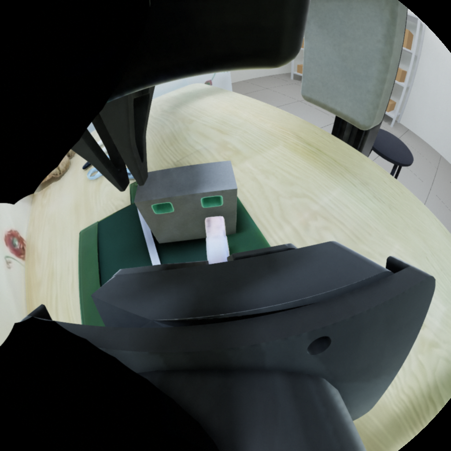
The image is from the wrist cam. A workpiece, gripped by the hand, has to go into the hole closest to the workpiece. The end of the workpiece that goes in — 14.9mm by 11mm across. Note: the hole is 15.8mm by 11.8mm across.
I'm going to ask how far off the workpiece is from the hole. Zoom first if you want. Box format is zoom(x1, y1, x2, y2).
zoom(160, 160, 280, 280)
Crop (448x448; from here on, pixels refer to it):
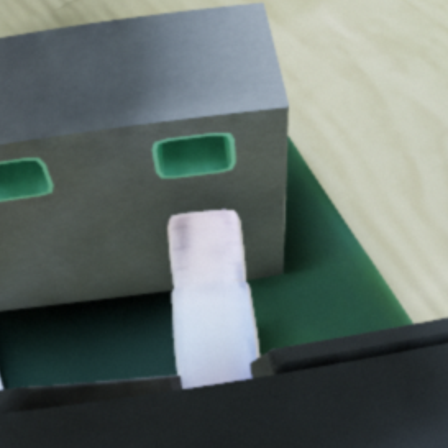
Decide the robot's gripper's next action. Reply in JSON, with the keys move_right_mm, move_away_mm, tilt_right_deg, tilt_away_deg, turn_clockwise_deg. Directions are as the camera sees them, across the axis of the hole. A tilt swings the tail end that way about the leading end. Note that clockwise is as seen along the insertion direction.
{"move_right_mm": -0.2, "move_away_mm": -4.3, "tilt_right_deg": 1, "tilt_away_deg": 6, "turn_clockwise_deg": -1}
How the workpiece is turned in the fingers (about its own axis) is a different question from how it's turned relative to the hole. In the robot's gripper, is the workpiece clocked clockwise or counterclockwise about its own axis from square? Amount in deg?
5.7° clockwise
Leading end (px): [203, 220]
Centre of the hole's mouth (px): [194, 156]
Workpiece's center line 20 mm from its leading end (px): [211, 298]
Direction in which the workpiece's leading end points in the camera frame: [-0.11, -0.77, 0.63]
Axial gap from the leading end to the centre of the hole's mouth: 14.2 mm
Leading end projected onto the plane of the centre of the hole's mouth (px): [197, 168]
